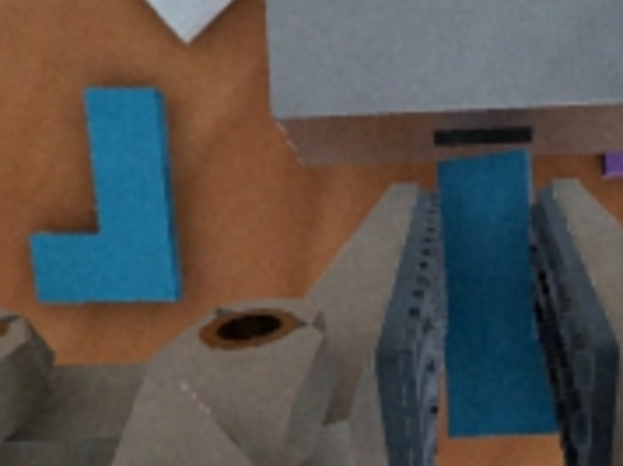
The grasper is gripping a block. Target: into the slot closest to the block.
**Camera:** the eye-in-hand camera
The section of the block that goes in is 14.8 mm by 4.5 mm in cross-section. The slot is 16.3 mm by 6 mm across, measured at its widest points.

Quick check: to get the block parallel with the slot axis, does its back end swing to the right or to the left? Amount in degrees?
2 degrees right
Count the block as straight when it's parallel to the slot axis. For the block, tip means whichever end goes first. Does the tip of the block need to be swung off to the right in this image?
No.
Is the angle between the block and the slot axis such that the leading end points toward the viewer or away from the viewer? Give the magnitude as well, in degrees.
0 degrees
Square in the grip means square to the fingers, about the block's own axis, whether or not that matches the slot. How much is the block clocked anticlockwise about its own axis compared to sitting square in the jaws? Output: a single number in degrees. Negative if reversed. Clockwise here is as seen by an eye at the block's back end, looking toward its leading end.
16
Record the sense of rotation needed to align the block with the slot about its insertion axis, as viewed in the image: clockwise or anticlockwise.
clockwise
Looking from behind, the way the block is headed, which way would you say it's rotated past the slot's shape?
Counterclockwise.
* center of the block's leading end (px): x=484, y=159
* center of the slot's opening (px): x=483, y=136
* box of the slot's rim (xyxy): [433, 126, 535, 146]
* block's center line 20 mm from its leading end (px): x=489, y=281
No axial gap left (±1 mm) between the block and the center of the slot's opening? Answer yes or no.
no
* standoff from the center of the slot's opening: 3.9 mm
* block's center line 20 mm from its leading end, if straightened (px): x=492, y=281
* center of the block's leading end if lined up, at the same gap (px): x=485, y=160
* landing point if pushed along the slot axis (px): x=482, y=136
